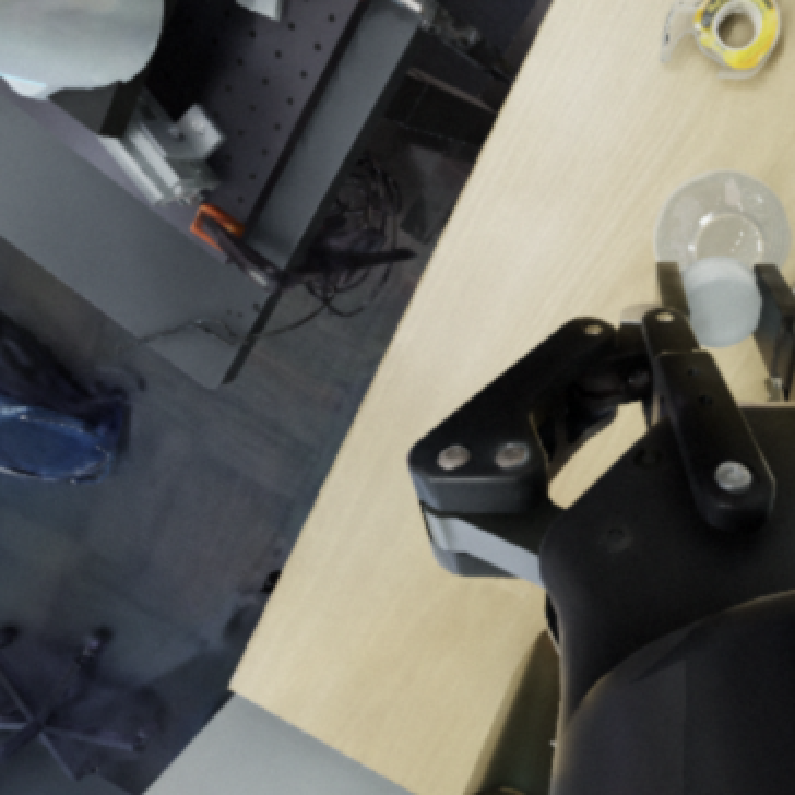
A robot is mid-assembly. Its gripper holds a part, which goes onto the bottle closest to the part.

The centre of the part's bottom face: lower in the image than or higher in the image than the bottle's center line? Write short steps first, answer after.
Leading end at [714, 295], bottle at [727, 248]
Gap along the axis ≈ 32.4 mm
Pushed straight on, it lands at [710, 280]
Its miss has a component of 32.2 px toward the bottom of the picture
Scale that way ≈ 2.54 px/mm
Offset = 32.2 / 2.54 = 12.7 mm
Answer: Lower
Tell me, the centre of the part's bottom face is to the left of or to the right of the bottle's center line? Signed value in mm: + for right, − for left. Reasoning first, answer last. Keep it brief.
Leading end at [714, 295], bottle at [727, 248]
Gap along the axis ≈ 32.4 mm
Pushed straight on, it lands at [710, 280]
Its miss has a component of 16.2 px left
Scale that way ≈ 2.58 px/mm
Offset = 16.2 / 2.58 = 6.3 mm
Answer: -6.3
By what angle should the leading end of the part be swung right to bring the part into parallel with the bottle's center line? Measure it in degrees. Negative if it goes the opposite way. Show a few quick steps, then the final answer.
Leading end at [714, 295]
10 mm back along its center line: [719, 311]
If it were straight, that would be at [716, 301]
The difference has a component of 3.3 px right
At about 3.2 px/mm, that's 3.3 / 3.2 = 1.0 mm
Its back end leans asin(1.0 / 10) = 6° that way, so its leading end points left
Answer: 6
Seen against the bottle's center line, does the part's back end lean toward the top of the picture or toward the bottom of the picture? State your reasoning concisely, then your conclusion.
Leading end at [714, 295]
10 mm back along its center line: [719, 311]
If it were straight, that would be at [716, 301]
The difference has a component of 9.5 px toward the bottom of the picture
At about 3.09 px/mm, that's 9.5 / 3.09 = 3.1 mm
Its back end leans asin(3.1 / 10) = 18° that way, so its leading end points toward the top of the picture
Answer: Down
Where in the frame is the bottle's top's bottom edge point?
[726, 281]
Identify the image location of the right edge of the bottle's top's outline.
[761, 249]
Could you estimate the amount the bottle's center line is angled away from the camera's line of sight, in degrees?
7°
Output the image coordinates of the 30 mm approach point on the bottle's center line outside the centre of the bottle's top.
[735, 257]
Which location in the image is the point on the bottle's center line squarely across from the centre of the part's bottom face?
[736, 258]
